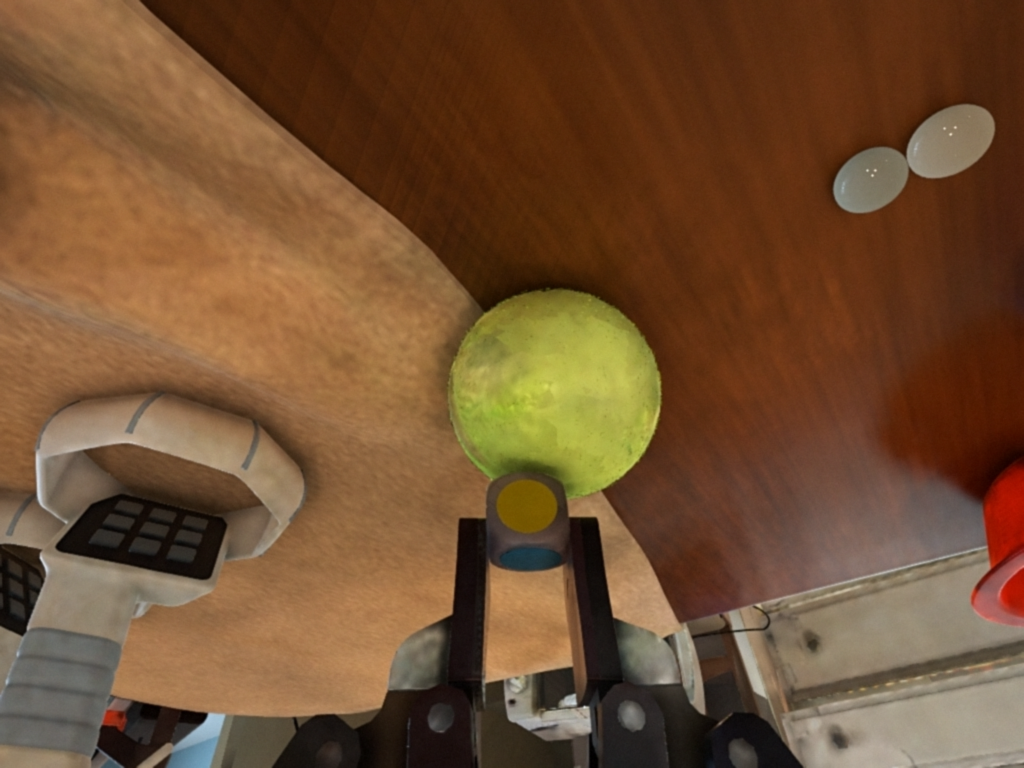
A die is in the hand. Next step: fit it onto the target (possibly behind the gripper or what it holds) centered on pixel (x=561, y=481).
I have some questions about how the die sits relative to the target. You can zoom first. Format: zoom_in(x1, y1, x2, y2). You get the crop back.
zoom_in(430, 430, 630, 630)
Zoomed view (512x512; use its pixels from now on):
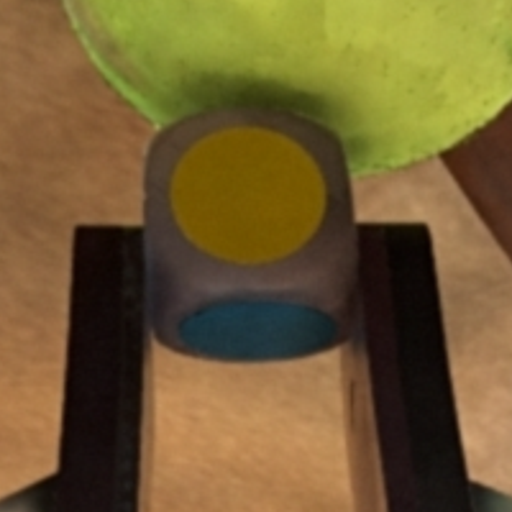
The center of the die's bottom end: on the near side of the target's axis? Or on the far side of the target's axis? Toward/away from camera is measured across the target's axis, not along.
near side
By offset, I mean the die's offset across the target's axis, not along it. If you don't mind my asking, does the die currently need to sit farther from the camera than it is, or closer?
farther
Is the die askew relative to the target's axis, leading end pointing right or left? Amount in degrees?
0°
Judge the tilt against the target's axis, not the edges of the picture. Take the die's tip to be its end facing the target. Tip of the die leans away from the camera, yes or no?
No
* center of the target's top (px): [336, 133]
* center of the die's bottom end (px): [243, 150]
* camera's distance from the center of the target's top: 15.2 cm
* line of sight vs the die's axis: 61°
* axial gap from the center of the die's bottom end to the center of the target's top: 2.7 mm
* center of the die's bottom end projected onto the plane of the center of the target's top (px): [242, 128]
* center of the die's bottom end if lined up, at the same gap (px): [338, 154]
